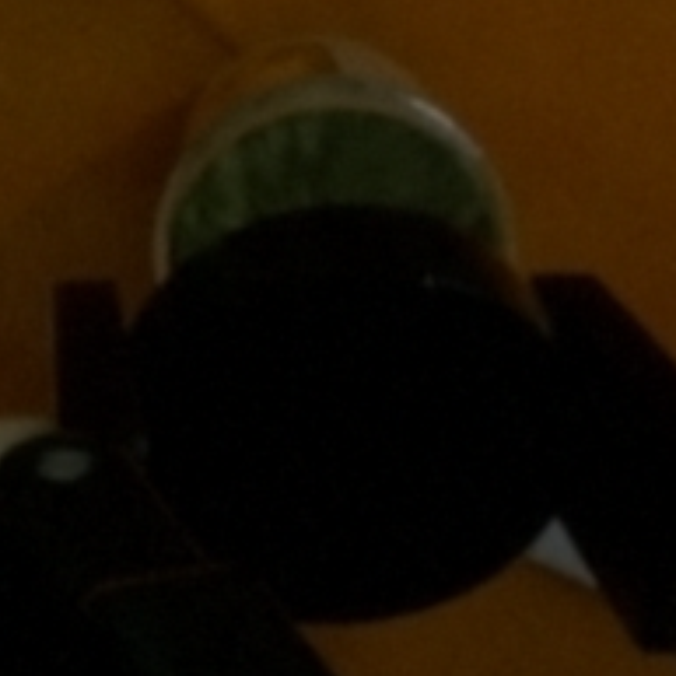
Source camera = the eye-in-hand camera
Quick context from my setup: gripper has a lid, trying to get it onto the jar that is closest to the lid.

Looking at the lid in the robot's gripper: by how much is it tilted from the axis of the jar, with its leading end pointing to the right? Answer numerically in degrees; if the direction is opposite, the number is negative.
-8

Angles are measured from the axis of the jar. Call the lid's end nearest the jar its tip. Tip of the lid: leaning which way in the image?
Left

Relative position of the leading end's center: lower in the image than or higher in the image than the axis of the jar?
Lower

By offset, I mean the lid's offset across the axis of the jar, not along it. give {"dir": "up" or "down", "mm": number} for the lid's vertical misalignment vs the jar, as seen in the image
{"dir": "down", "mm": 8}

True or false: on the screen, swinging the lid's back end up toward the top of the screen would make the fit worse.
False

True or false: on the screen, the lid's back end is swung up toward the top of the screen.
False

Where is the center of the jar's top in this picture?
(334, 261)

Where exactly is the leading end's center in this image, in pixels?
(330, 384)

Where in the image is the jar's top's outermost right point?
(498, 267)

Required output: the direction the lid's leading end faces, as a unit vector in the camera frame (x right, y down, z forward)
[0.01, -0.48, 0.88]

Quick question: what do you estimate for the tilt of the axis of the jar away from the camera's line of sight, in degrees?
13

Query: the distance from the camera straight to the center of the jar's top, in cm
18.8 cm

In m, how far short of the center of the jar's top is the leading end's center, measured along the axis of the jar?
Can't tell exactly from nearly end-on: probably 0.019 to 0.039 m. A side view would help.

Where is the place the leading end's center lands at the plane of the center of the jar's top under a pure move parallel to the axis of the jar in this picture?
(322, 330)

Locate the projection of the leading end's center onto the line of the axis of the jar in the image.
(344, 307)
